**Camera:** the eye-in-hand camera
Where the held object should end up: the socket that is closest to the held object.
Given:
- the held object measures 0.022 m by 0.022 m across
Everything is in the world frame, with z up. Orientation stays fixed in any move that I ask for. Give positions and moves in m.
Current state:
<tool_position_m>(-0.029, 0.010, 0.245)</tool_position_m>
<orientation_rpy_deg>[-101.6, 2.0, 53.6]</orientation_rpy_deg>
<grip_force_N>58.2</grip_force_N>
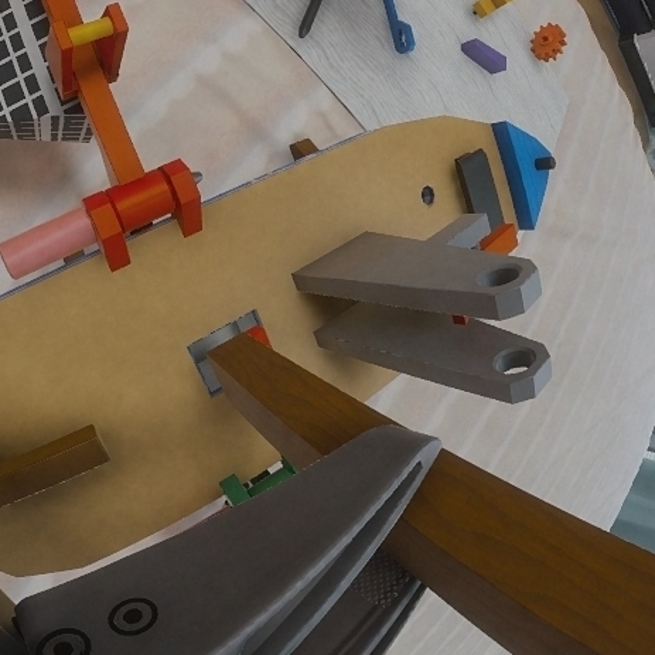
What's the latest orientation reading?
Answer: [-101.6, 2.0, 53.6]

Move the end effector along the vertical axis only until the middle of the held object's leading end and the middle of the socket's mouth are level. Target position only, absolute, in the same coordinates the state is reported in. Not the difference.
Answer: (-0.029, 0.010, 0.230)
